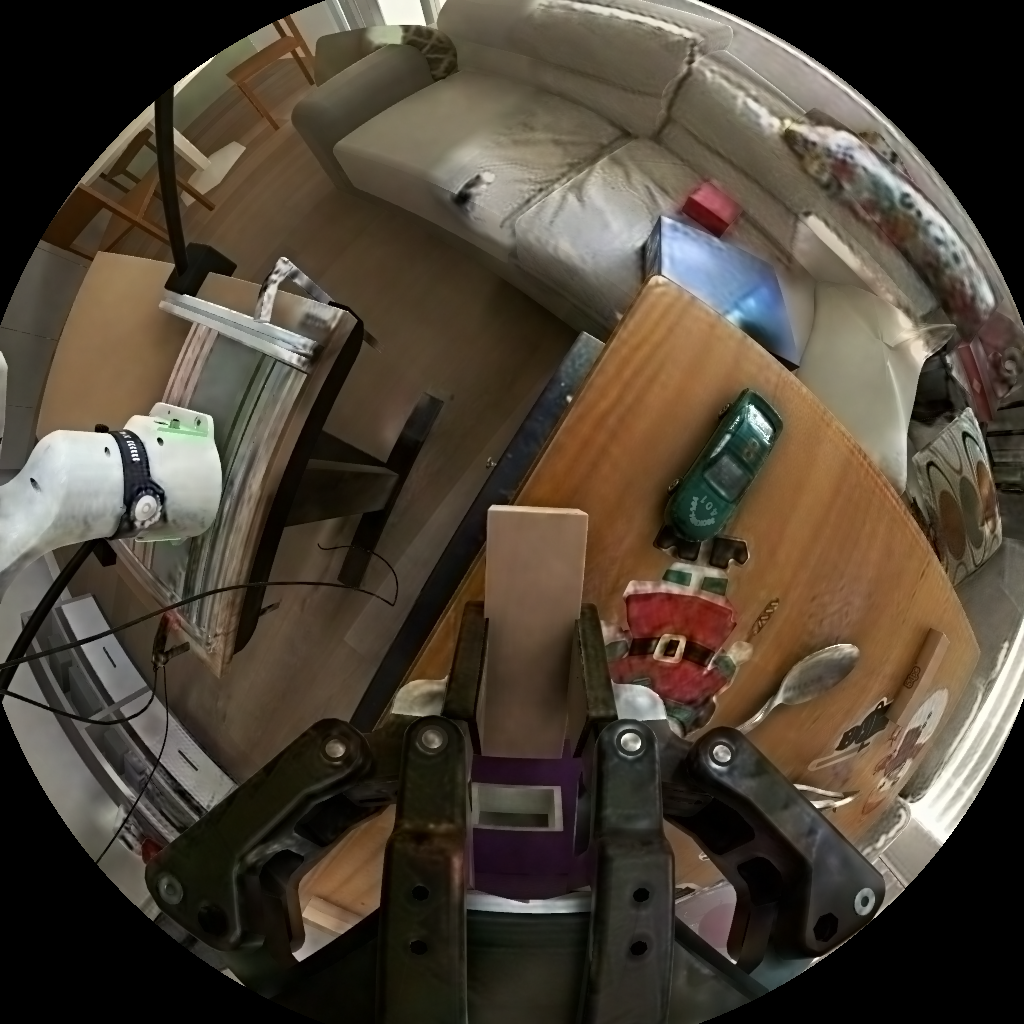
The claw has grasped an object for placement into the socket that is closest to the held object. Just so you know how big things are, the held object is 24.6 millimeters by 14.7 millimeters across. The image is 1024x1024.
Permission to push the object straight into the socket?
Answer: Not yet. Swing the object's tail end 11 degrees toward the camera, pivoting on its leading end. Move the object 14.6 mm toward the camera. Then push it straight in.
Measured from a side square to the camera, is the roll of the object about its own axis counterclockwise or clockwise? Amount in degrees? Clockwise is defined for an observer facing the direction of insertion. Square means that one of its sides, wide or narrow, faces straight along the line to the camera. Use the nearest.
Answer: Counterclockwise, 3 degrees
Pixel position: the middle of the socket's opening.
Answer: (515, 807)
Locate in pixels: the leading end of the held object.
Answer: (521, 743)
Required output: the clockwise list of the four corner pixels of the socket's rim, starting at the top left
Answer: (478, 786), (553, 789), (555, 827), (473, 823)
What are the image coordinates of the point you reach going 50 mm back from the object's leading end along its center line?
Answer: (531, 601)
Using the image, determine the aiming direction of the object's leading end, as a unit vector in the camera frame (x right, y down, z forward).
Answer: [-0.05, 0.99, 0.10]
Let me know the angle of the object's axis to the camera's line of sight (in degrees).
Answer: 49 degrees
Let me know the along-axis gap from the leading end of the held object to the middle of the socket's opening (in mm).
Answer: 18.0 mm
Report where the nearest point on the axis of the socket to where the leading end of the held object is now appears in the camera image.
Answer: (517, 779)
